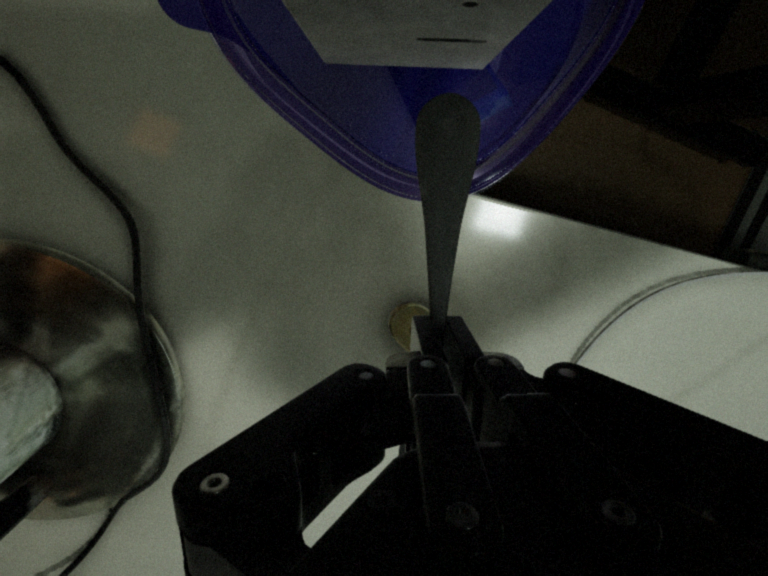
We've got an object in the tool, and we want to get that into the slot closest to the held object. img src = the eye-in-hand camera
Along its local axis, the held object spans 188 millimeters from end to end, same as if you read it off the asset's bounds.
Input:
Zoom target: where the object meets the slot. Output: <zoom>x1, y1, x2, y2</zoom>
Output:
<zoom>240, 0, 670, 430</zoom>
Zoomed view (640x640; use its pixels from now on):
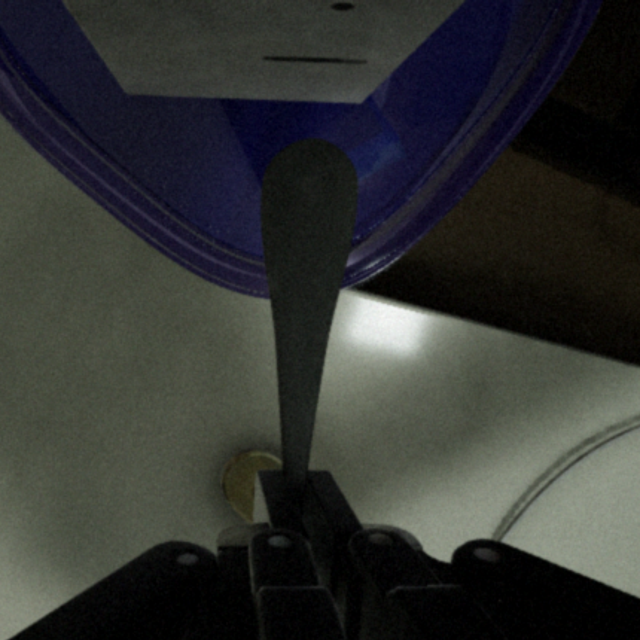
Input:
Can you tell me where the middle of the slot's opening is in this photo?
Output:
(315, 60)
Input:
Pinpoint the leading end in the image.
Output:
(312, 138)
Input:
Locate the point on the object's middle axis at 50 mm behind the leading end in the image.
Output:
(300, 360)
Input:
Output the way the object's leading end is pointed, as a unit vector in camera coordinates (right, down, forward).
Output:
[0.02, -0.97, -0.25]
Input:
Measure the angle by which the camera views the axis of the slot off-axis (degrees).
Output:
77 deg
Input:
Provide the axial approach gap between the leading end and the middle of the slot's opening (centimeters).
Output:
1.7 cm
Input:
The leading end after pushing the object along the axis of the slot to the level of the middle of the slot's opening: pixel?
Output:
(319, 53)
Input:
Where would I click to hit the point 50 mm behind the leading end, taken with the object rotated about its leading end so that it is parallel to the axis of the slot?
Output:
(296, 358)
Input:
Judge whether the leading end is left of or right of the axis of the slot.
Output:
right
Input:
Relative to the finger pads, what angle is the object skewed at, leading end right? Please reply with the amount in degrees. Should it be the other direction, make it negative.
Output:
0
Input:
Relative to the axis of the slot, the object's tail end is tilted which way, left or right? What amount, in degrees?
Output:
right, 1 deg
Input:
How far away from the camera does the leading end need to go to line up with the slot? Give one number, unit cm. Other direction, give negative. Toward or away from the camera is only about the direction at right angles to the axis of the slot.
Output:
0.5
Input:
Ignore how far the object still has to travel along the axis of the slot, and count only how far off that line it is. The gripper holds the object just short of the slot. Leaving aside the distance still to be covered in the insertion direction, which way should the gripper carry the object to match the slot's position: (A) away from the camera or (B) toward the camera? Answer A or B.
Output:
A
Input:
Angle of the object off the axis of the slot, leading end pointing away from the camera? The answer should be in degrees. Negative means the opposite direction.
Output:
2
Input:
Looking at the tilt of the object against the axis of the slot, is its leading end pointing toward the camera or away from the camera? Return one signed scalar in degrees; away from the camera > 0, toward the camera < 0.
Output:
2
